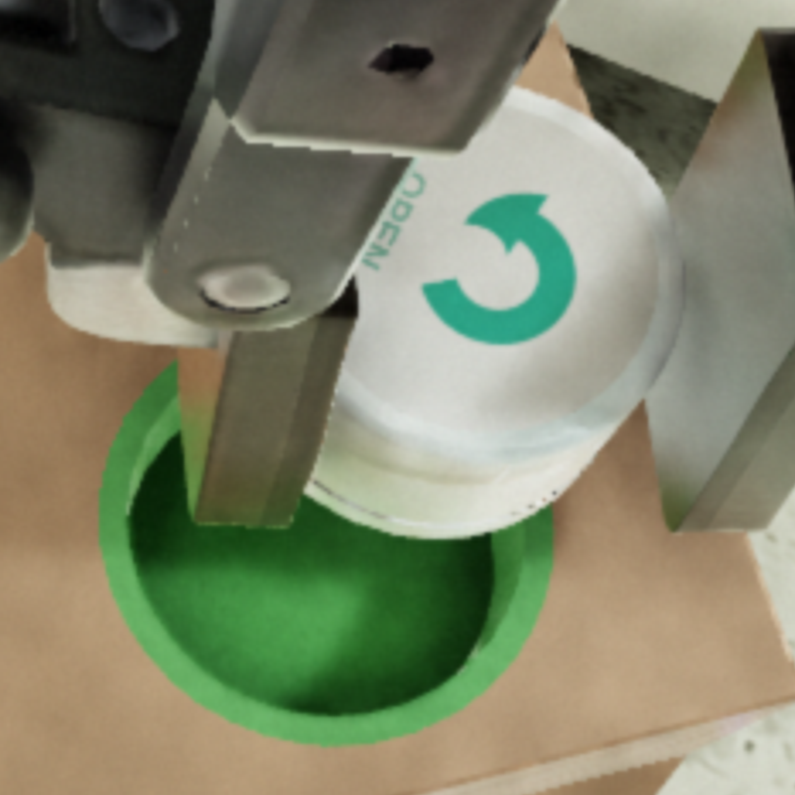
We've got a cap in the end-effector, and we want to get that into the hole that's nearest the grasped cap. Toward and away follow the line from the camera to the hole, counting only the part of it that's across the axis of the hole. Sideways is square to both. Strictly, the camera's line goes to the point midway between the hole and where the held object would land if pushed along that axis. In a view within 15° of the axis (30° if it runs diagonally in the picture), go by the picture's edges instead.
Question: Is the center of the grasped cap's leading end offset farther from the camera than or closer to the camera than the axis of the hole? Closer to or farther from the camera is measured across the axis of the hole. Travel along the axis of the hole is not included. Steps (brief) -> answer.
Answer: Leading end at (422, 356), hole at (324, 521)
Gap along the axis ≈ 6.2 mm
Pushed straight in, it lands at (411, 378)
Its miss has a component of 166.3 px farther from the camera
Scale that way ≈ 11.55 px/mm
Offset = 166.3 / 11.55 = 14.4 mm
Answer: Farther
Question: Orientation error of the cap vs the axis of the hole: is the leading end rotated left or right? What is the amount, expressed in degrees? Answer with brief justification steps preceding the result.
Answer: Leading end at (422, 356)
20 mm back along its center line: (468, 274)
If it were straight, that would be at (463, 275)
The difference has a component of 4.0 px right
At about 14.06 px/mm, that's 4.0 / 14.06 = 0.3 mm
Its back end leans asin(0.3 / 20) = 1° that way, so its leading end points left
Answer: 1° left
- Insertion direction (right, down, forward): [0.04, 0.35, 0.94]
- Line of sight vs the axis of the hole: 14°
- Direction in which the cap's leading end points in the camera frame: [0.02, 0.36, 0.93]
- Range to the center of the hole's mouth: 18.3 cm
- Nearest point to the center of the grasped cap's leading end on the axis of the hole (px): (333, 503)
